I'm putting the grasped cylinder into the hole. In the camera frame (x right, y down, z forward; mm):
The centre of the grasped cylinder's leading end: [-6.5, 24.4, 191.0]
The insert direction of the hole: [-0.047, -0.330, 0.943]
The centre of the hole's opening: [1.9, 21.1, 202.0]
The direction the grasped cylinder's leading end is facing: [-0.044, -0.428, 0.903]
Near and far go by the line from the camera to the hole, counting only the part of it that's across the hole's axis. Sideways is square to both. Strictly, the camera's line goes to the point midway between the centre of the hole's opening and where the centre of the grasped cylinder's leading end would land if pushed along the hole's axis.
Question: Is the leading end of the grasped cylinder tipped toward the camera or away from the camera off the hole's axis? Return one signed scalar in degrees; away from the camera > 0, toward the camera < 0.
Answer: -6
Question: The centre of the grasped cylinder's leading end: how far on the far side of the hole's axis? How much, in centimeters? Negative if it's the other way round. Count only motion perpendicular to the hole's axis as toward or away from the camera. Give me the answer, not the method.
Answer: -0.11
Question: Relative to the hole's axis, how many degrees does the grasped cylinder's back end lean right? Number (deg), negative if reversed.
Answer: -1
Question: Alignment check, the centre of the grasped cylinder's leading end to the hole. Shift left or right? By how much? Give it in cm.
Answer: Right, 0.88 cm
